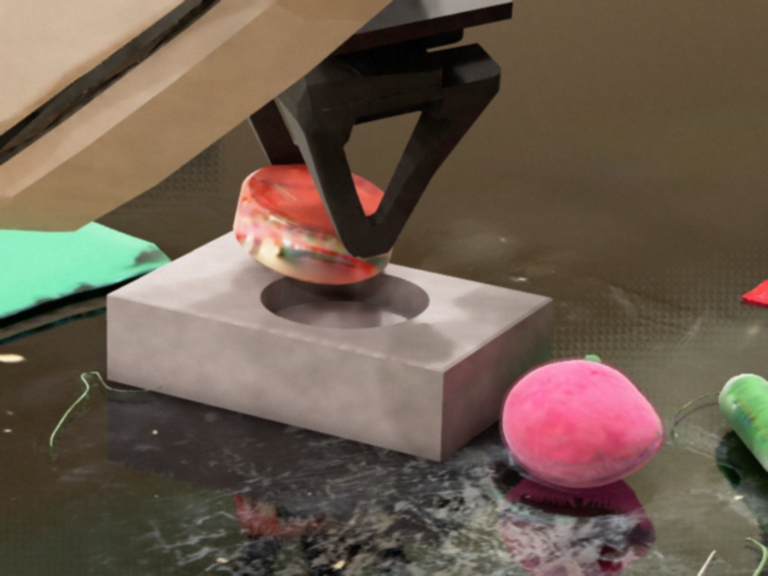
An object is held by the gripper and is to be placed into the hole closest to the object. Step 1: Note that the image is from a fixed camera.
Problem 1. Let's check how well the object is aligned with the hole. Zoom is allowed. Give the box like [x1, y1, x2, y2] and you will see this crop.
[70, 80, 500, 510]
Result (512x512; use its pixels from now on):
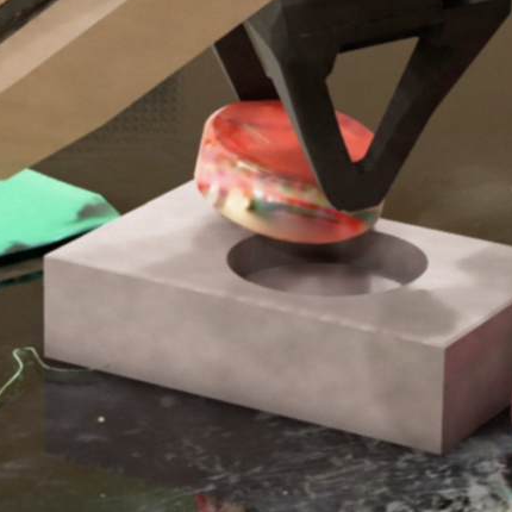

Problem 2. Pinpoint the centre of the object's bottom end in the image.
(286, 197)

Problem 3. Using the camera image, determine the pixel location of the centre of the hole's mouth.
(327, 259)

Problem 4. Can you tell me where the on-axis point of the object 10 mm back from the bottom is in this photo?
(294, 166)

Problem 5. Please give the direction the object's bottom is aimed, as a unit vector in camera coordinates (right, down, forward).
[-0.21, 0.85, 0.48]

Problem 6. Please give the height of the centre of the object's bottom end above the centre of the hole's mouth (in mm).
9.3 mm

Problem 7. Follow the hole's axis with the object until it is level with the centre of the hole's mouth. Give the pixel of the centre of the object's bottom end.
(286, 229)

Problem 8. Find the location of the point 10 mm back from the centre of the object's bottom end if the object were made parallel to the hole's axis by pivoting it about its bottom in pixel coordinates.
(287, 163)

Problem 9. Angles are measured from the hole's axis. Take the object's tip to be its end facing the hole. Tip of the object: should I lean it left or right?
Right.

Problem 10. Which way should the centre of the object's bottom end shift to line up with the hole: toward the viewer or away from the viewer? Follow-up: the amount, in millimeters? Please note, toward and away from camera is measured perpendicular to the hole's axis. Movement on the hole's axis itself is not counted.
Toward, 23.6 mm

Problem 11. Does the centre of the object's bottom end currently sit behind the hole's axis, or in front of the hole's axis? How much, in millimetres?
Behind, 23.6 mm

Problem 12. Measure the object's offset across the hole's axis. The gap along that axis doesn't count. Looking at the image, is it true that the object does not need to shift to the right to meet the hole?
No

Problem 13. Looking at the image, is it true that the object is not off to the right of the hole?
Yes

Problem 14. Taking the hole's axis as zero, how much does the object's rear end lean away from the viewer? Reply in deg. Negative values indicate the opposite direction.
-10

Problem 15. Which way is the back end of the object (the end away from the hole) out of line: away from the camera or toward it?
Toward it
